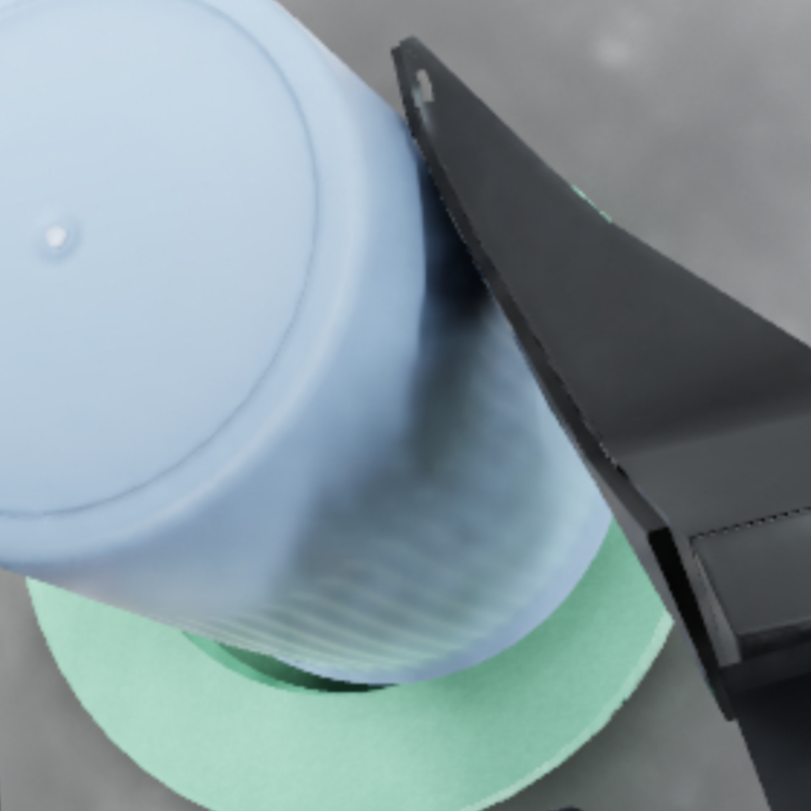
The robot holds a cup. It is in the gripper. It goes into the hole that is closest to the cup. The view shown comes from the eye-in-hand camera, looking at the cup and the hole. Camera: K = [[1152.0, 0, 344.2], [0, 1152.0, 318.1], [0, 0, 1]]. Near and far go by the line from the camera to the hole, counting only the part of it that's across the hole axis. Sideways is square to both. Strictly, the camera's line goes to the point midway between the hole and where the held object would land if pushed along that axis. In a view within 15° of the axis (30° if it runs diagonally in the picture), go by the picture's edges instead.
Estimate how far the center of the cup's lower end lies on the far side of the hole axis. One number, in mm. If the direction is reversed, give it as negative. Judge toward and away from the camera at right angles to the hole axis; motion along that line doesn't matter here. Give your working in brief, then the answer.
Leading end at (379, 431), hole at (328, 449)
Gap along the axis ≈ 11.0 mm
Pushed straight in, it lands at (396, 441)
Its miss has a component of 55.5 px to the near side
Scale that way ≈ 5.12 px/mm
Offset = 55.5 / 5.12 = 10.8 mm
Answer: -10.8
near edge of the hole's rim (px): (535, 566)
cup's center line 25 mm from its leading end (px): (336, 404)
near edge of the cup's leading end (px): (599, 549)
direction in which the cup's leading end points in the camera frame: [0.30, 0.26, 0.92]
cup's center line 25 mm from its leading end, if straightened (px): (335, 403)
